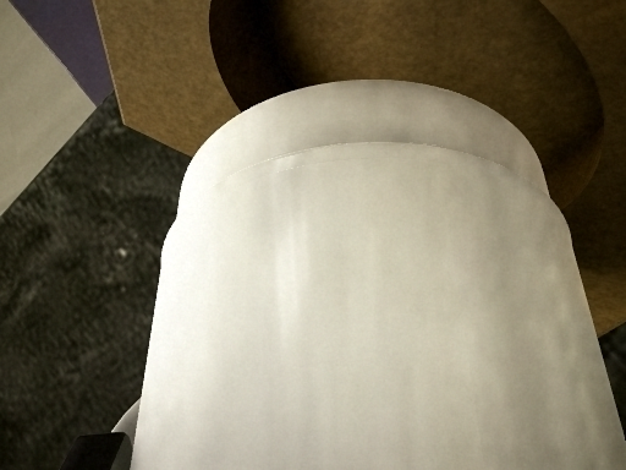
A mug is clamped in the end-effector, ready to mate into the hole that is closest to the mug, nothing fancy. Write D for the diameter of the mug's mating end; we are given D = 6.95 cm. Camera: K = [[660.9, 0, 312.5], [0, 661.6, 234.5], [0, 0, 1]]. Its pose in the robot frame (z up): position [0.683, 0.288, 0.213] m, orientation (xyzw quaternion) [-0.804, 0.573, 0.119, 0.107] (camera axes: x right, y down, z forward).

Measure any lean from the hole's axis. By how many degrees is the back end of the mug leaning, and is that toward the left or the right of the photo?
24°, toward the right.
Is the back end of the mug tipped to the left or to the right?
right
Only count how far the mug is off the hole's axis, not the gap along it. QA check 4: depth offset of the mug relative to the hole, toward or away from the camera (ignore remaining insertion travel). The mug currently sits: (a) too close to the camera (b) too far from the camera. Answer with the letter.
b
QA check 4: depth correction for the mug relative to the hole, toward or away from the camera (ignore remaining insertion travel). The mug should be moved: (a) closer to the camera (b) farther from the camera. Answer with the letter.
a
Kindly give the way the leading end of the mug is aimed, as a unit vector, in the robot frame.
[0.73, 0.44, -0.52]
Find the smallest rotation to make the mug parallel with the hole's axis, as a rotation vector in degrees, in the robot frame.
[-14, -4, -22]
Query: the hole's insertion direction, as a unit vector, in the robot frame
[0.85, 0.00, -0.52]
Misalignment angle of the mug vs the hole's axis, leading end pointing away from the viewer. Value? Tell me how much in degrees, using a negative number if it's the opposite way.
12
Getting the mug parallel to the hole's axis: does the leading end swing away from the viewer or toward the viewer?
Toward
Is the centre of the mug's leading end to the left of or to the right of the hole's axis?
Right
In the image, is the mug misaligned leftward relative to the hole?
No
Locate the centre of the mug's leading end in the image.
(359, 209)
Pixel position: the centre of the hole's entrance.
(387, 109)
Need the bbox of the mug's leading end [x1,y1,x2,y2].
[182, 74, 540, 296]
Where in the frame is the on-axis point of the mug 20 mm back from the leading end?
(364, 302)
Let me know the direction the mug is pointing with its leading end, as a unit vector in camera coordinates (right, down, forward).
[0.00, -0.82, 0.57]
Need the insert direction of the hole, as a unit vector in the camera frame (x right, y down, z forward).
[0.43, -0.79, 0.43]
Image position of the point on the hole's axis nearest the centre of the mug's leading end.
(353, 171)
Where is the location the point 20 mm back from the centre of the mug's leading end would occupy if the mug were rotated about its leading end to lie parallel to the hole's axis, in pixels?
(313, 297)
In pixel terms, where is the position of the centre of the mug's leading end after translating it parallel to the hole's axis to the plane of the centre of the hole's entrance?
(390, 149)
